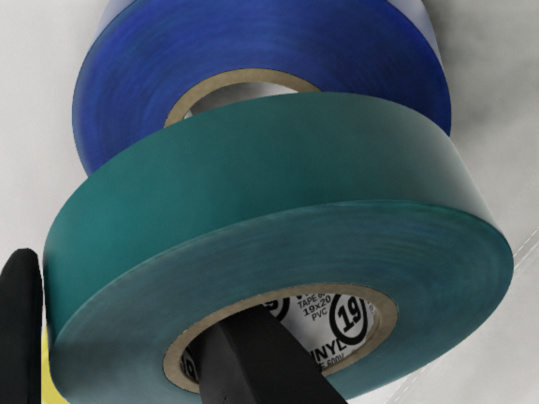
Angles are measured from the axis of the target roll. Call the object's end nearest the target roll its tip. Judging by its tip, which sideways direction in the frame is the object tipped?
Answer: Left
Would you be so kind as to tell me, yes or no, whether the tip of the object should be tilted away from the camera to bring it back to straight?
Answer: Yes
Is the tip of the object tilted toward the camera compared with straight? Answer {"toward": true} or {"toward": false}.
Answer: {"toward": true}
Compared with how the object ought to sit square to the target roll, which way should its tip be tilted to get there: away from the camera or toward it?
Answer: Away from the camera
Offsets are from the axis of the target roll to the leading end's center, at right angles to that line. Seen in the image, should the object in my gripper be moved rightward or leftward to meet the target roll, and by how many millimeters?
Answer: Leftward, 1.3 mm
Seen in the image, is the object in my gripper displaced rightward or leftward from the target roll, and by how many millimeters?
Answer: Rightward, 1.3 mm
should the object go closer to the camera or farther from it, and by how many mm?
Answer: farther from the camera, 0.7 mm
